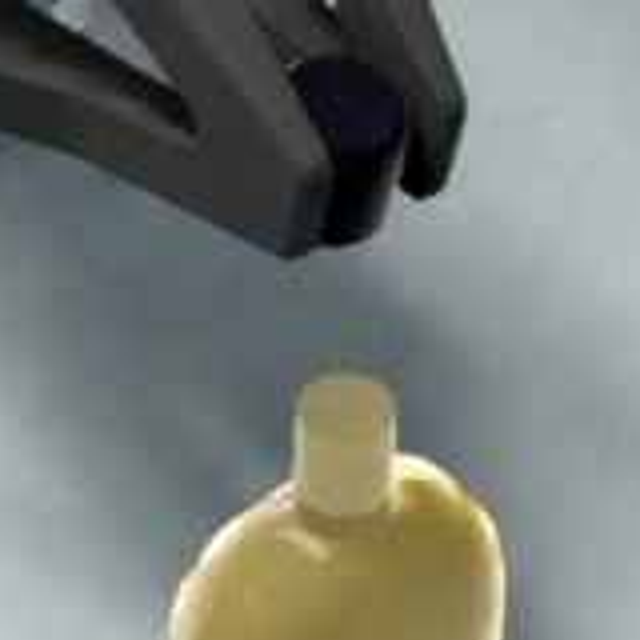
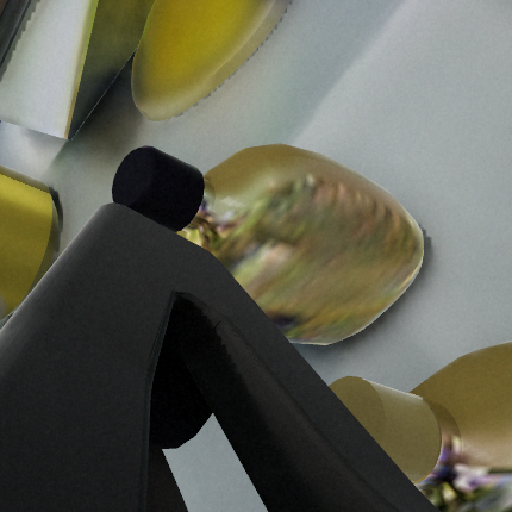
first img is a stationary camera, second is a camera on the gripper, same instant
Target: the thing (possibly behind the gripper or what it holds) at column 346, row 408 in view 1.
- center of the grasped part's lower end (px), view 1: (320, 196)
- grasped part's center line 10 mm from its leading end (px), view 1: (334, 130)
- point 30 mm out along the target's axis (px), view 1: (357, 205)
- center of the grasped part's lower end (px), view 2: (188, 376)
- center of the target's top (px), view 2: (348, 421)
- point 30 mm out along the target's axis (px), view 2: (168, 369)
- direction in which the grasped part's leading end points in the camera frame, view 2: [0.81, 0.46, 0.37]
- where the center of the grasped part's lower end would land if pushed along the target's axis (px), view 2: (372, 430)
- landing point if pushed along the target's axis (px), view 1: (312, 401)
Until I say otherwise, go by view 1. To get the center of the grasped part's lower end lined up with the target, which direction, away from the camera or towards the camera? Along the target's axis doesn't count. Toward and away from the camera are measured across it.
towards
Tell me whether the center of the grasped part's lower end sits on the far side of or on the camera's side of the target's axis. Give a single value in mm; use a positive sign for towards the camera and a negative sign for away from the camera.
-1
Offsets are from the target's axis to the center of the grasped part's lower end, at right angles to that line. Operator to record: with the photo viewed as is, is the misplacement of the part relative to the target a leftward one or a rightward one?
Leftward
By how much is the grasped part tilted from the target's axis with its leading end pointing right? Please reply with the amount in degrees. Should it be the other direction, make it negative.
-6
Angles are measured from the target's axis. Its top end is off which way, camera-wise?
Toward the camera.
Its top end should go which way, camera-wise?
Away from the camera.
